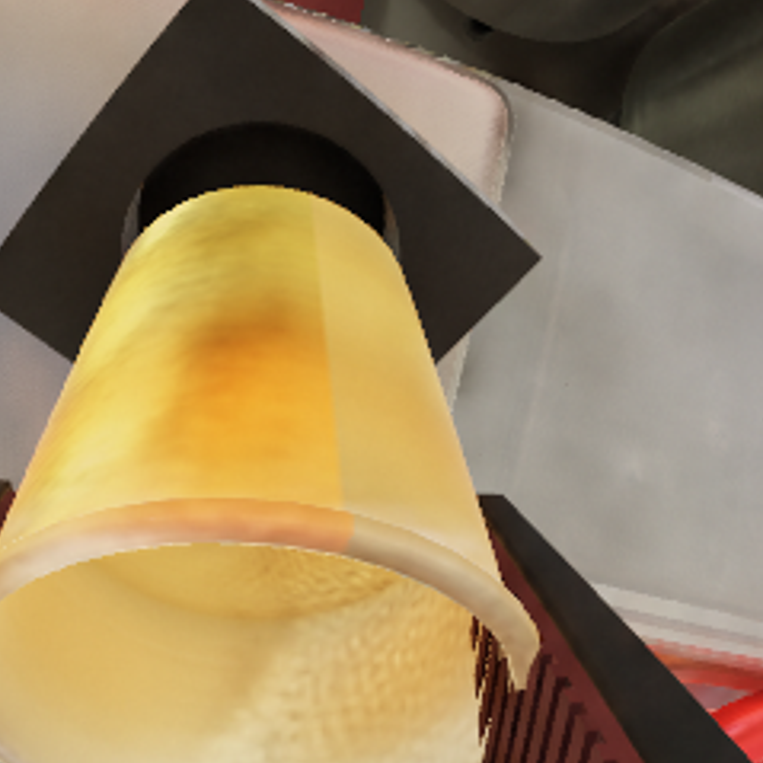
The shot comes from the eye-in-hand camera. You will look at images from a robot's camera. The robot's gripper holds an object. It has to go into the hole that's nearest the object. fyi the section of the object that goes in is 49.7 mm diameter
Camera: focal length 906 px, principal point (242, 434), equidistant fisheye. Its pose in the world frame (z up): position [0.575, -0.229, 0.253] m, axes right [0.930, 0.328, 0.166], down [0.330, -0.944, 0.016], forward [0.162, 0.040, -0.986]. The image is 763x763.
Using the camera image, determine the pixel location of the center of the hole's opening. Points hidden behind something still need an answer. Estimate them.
(260, 259)

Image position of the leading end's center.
(260, 312)

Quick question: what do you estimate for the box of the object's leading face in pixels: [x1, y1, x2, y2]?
[116, 181, 406, 422]

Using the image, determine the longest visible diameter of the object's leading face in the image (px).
291 px

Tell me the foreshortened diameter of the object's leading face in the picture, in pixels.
239 px

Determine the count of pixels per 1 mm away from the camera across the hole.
4.7

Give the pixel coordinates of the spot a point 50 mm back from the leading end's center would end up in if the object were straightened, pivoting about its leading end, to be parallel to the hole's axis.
(256, 492)

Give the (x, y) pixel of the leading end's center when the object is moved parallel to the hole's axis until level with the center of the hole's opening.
(262, 234)

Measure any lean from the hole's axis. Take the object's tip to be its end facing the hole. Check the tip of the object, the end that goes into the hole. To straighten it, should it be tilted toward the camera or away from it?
Away from it

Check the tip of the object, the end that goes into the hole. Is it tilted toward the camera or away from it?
Toward the camera

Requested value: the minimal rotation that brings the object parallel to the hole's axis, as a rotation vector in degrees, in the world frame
[-12, -3, -2]

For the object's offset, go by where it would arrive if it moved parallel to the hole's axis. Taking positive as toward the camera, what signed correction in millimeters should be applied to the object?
-5.1 mm

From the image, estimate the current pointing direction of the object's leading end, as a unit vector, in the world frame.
[-0.06, 0.68, -0.73]

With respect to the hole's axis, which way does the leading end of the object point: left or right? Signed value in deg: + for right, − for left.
1.0

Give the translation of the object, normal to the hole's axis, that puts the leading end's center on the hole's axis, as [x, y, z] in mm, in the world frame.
[1.5, -4.2, -2.6]

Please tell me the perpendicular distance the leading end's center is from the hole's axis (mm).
5.2 mm
